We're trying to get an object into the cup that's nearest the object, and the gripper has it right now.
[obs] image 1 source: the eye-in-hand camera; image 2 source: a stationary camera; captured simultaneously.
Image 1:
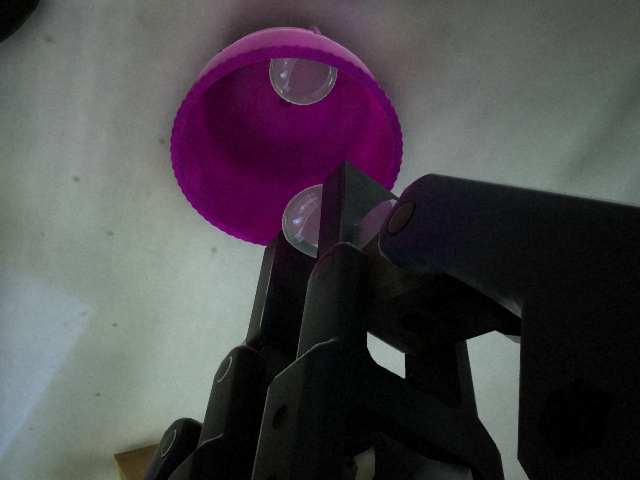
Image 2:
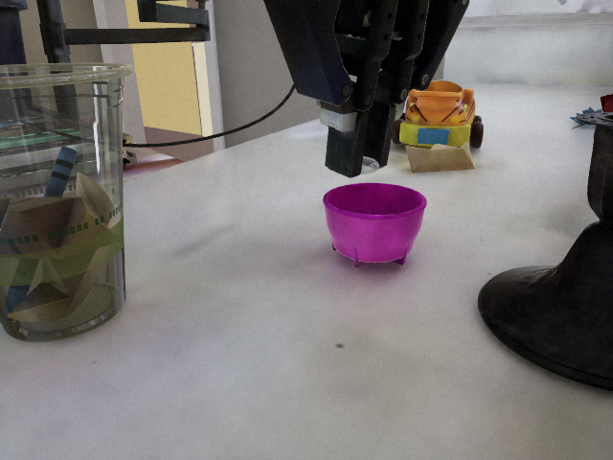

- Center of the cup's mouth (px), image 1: [288, 161]
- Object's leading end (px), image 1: [324, 216]
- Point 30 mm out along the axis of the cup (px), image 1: [291, 237]
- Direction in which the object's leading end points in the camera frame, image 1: [-0.06, -0.64, 0.76]
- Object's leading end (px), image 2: [360, 170]
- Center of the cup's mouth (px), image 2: [374, 197]
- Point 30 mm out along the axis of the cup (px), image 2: [376, 146]
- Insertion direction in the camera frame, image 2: [0.02, 0.92, 0.39]
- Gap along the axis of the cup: 1.41 cm
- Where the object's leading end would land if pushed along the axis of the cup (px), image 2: [359, 193]
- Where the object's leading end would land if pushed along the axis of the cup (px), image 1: [321, 183]

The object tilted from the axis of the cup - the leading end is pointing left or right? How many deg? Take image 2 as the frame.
0°

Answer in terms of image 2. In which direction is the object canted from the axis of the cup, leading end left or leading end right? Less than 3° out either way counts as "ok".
ok

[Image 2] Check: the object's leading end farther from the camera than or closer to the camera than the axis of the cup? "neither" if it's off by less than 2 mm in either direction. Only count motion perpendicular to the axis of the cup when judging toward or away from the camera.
Farther

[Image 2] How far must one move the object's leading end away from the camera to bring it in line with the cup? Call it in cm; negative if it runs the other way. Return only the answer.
-0.72

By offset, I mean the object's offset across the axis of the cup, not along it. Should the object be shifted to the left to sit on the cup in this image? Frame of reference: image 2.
No

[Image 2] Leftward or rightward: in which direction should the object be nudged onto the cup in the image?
Rightward

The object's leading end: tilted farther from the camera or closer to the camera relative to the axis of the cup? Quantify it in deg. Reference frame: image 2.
0°

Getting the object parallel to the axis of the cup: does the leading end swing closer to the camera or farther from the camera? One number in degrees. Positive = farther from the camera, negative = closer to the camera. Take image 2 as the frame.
0

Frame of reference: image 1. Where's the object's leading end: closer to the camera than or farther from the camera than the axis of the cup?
Farther

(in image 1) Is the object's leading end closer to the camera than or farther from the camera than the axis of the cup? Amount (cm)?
Farther, 0.76 cm
